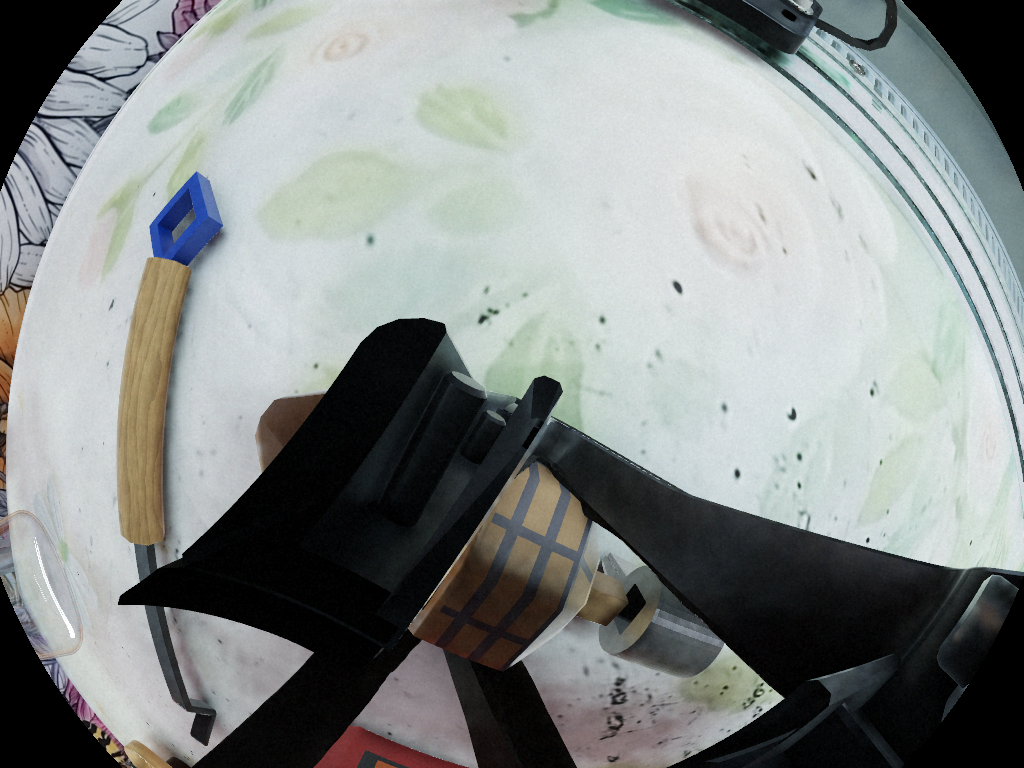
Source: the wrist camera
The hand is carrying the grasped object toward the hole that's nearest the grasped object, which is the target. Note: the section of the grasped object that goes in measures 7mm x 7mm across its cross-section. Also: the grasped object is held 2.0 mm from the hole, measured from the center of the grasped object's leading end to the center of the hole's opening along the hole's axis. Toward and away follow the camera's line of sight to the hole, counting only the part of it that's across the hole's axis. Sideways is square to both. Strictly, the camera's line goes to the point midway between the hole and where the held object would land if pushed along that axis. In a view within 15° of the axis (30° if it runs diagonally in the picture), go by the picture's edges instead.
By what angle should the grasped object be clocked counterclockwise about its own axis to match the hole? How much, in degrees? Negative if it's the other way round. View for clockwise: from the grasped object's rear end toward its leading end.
8

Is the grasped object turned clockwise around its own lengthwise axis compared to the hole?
yes

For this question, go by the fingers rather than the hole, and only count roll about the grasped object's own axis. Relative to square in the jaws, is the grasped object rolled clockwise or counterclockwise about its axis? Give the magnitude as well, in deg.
counterclockwise, 1 degree

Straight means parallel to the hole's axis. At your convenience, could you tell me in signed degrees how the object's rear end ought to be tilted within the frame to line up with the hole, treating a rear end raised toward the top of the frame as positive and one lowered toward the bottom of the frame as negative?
+3°

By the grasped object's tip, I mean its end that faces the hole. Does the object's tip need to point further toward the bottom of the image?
Yes

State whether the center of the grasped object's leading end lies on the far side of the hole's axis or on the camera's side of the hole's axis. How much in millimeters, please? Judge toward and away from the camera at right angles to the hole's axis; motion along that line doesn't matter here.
far side, 2 mm

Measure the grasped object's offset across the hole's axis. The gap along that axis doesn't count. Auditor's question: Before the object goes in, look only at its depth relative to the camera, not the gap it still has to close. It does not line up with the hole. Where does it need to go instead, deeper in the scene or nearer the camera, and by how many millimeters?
Nearer the camera, 2 mm

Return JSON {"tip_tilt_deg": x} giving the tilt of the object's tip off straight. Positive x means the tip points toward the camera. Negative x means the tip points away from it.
{"tip_tilt_deg": -6}

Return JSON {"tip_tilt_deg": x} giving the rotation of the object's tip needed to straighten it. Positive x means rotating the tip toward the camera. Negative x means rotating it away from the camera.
{"tip_tilt_deg": 6}

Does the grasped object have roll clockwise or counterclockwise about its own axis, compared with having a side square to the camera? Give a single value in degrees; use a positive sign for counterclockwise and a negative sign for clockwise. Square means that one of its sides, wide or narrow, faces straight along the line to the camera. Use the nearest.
-32
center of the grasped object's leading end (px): x=614, y=603
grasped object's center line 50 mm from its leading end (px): x=365, y=482
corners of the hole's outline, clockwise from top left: x=635, y=582, x=646, y=603, x=619, y=636, x=611, y=613
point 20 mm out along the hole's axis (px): x=535, y=564
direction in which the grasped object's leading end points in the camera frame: [0.86, 0.50, 0.07]
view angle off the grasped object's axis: 57 degrees
